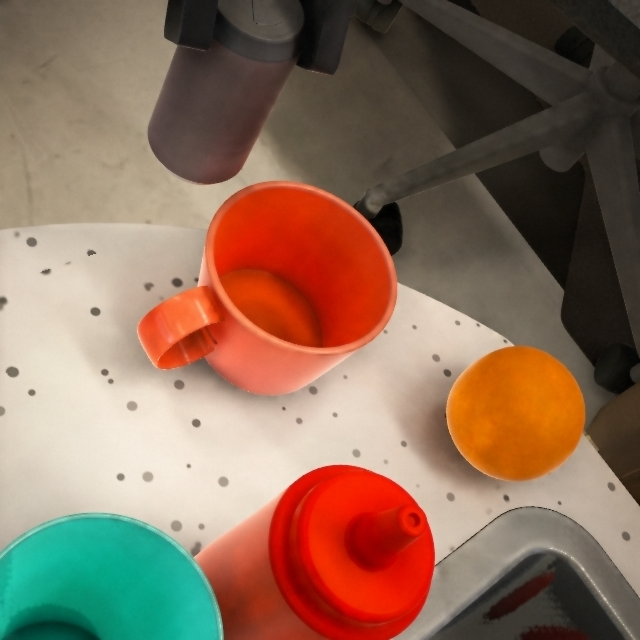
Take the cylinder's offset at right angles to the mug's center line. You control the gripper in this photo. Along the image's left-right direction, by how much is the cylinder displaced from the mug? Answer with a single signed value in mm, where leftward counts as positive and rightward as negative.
+42 mm
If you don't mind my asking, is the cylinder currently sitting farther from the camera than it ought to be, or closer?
farther
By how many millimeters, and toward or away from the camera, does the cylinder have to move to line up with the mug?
7 mm toward the camera.
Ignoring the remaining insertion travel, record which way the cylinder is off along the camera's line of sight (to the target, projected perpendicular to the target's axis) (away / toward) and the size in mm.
Away, 7 mm
